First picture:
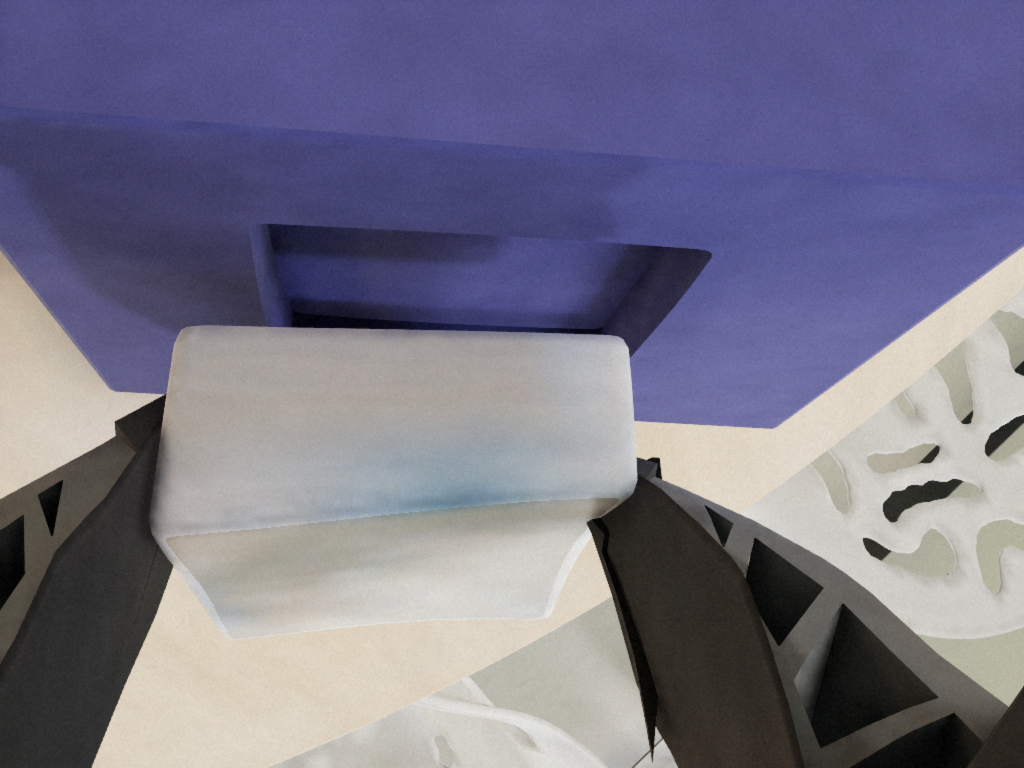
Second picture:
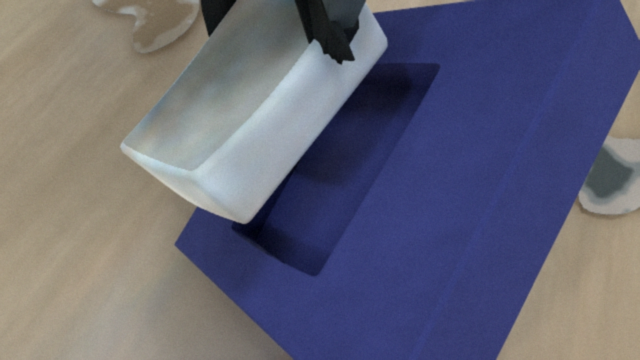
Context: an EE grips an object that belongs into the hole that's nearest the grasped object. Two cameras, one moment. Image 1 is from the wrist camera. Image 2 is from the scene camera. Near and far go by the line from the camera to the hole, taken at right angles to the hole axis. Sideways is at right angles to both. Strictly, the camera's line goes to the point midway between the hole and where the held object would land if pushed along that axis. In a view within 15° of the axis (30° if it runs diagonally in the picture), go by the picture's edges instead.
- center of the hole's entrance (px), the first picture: (461, 324)
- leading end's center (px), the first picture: (401, 428)
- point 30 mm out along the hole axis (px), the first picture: (452, 541)
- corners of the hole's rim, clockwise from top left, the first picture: (238, 216), (716, 250), (610, 396), (281, 377)
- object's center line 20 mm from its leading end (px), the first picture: (396, 573)
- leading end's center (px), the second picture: (273, 124)
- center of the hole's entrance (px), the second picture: (322, 155)
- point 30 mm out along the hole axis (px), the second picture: (244, 97)
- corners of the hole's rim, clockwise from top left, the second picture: (326, 62), (443, 63), (316, 289), (227, 228)
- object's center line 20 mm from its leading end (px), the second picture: (225, 75)
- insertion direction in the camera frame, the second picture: [0.67, 0.47, 0.57]
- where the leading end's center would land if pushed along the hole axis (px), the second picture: (309, 151)
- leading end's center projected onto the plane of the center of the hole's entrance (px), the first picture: (407, 320)
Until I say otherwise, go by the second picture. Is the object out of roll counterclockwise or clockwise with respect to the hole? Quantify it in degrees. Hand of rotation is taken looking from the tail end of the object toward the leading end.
counterclockwise, 1.4 degrees
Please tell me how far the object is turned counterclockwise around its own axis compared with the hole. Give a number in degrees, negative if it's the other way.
1.4
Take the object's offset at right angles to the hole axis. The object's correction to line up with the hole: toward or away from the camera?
Toward
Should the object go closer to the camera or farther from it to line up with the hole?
Closer
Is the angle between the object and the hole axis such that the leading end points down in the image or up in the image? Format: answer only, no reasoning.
down
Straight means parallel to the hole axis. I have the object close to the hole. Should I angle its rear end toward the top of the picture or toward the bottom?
Bottom
